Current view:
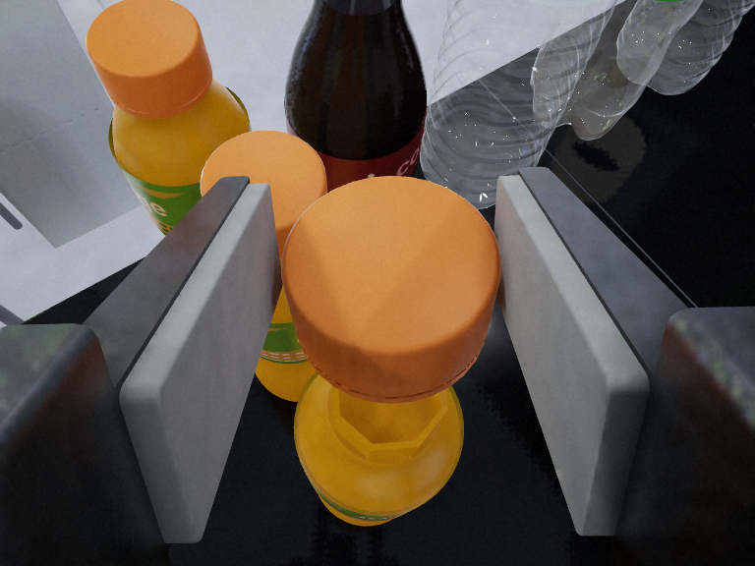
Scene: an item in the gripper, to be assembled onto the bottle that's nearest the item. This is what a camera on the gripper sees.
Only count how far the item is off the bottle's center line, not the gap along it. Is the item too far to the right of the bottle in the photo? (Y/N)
N

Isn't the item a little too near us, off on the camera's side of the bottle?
No

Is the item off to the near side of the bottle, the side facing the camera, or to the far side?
far

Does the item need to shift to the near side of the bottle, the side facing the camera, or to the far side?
near

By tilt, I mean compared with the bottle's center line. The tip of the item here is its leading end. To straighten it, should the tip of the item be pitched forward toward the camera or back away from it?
The tip should be pitched back away from the camera.

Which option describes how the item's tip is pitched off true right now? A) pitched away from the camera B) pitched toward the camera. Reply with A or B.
B

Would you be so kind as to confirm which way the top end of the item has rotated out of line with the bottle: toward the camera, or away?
Away

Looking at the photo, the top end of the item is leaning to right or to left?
left
